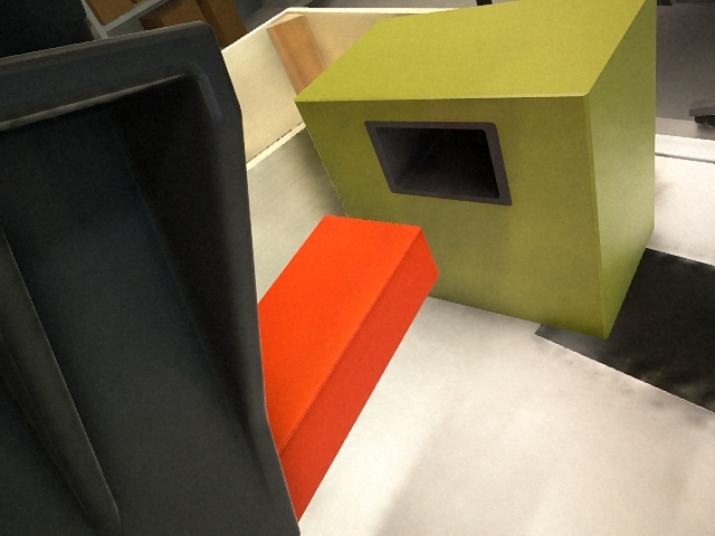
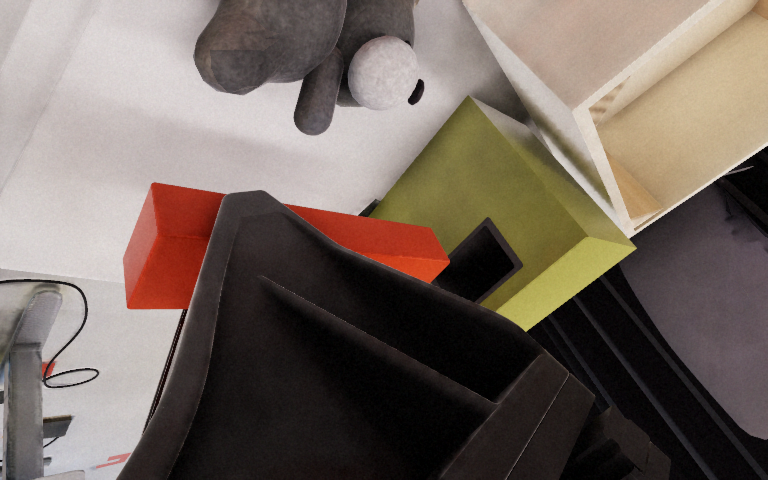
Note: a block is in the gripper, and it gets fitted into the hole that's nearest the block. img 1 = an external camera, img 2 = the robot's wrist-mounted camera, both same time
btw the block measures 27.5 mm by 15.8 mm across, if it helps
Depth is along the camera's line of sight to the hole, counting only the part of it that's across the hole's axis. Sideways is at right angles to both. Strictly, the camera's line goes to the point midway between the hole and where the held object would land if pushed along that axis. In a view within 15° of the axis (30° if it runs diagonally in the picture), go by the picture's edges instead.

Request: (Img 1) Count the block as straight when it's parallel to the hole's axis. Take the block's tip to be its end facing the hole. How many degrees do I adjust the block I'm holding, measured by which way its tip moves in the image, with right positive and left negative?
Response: 3°

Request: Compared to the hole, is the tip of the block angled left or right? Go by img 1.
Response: Left.

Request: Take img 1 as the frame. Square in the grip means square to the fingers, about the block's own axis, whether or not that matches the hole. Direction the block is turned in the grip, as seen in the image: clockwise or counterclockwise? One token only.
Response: clockwise

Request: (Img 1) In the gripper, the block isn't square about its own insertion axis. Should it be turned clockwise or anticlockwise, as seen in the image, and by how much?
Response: anticlockwise, 7°

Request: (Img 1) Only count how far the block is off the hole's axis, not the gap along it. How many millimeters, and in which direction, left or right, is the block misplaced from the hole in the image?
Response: 1.6 mm, right
